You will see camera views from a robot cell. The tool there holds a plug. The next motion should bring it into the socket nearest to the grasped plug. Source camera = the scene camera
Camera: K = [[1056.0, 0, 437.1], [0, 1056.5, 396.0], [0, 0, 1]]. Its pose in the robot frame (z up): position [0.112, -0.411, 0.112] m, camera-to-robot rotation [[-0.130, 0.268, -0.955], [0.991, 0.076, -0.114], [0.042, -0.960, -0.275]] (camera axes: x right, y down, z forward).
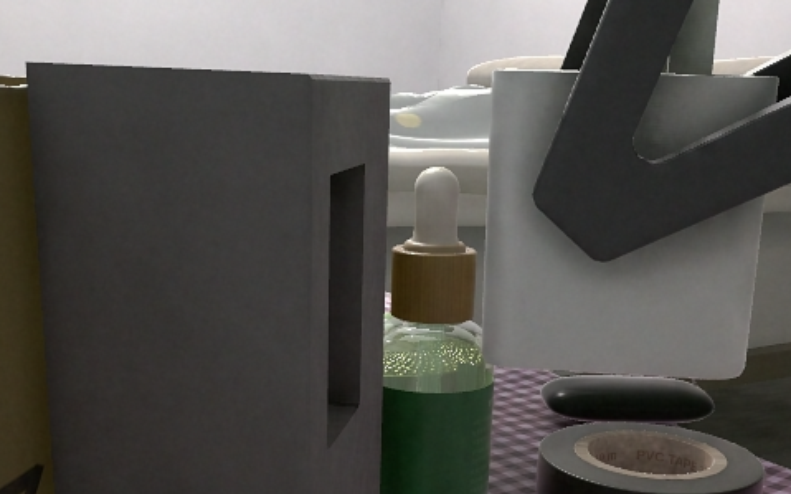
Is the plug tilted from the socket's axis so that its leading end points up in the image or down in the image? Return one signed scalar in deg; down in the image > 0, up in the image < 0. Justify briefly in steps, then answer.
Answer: Leading end at [489, 213]
30 mm back along its center line: [682, 221]
If it were straight, that would be at [682, 224]
The difference has a component of 3.1 px up in the image
At about 6.56 px/mm, that's 3.1 / 6.56 = 0.5 mm
Its rear end leans asin(0.5 / 30) = 1° that way, so its leading end points down in the image
Answer: 1
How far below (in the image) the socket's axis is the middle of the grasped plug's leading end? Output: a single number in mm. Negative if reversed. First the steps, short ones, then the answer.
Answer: Leading end at [489, 213], socket at [346, 302]
Gap along the axis ≈ 24.3 mm
Pushed straight in, it lands at [338, 205]
Its miss has a component of 96.6 px up in the image
Scale that way ≈ 6.08 px/mm
Offset = 96.6 / 6.08 = 15.9 mm
Answer: -15.9
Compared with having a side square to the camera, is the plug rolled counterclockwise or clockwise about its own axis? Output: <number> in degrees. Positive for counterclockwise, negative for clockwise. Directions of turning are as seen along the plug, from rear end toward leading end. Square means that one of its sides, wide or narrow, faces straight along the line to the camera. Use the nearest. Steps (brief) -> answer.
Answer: Across its leading end, its midline runs from [484, 347] to [495, 68]
Square to the camera, that would run from [482, 351] to [496, 70]
So it's rolled about 8° counterclockwise
Answer: 8
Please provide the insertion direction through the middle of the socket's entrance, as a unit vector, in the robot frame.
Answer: [0.00, -1.00, 0.00]
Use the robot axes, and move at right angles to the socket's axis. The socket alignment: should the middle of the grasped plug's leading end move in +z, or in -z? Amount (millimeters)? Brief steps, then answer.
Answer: Move down in the image ≈ 15.9 mm, along [0.15, 0.00, -0.99]
Move away from the camera ≈ 10.0 mm, along [-0.99, 0.00, -0.15]
z: 15.9 × -0.99 + 10.0 × -0.15 = -17.2 mm
Answer: -z, 17.2 mm
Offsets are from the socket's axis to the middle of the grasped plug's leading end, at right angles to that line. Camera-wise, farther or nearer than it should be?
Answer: Nearer
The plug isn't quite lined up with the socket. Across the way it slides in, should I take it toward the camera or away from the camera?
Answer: away
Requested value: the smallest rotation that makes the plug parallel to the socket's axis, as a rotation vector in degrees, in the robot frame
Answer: [-1, 0, -1]
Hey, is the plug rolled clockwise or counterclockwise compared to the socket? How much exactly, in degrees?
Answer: Counterclockwise, 1°
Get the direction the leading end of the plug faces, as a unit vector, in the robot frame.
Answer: [0.02, -1.00, -0.01]
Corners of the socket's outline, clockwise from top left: [330, 175], [364, 163], [360, 405], [326, 452]
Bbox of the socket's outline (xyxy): [326, 163, 364, 452]
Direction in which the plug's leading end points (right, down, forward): [-0.99, -0.06, 0.10]
